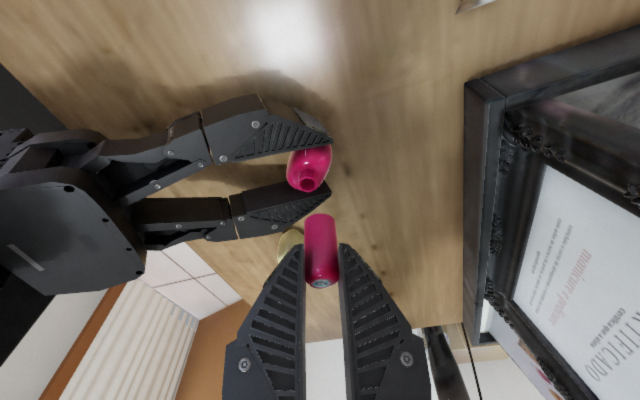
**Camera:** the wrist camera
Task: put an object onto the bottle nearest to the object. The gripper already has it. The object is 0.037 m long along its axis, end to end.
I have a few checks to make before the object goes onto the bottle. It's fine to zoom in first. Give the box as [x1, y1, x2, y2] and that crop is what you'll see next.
[240, 120, 400, 280]
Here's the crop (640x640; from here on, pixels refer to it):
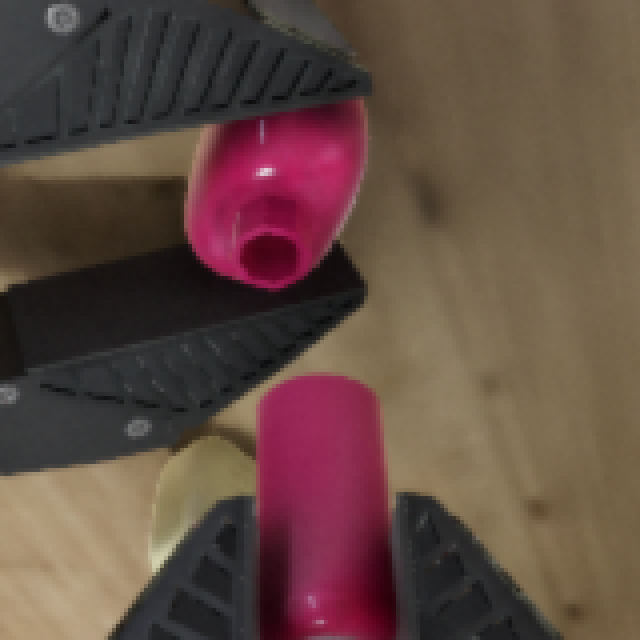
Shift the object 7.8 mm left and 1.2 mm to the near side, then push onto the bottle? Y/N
No. Swing the object's tail end 6 deg to the near side, pivoting on its leading end. Then make that move, and push it straight on.
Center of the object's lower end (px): (319, 410)
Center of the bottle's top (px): (270, 258)
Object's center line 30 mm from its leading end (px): (327, 603)
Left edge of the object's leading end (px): (256, 410)
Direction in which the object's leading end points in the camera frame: [-0.04, -0.75, 0.66]
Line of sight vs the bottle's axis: 39 deg
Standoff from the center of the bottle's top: 33.0 mm
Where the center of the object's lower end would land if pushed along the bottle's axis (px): (317, 264)
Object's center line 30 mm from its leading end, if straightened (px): (321, 589)
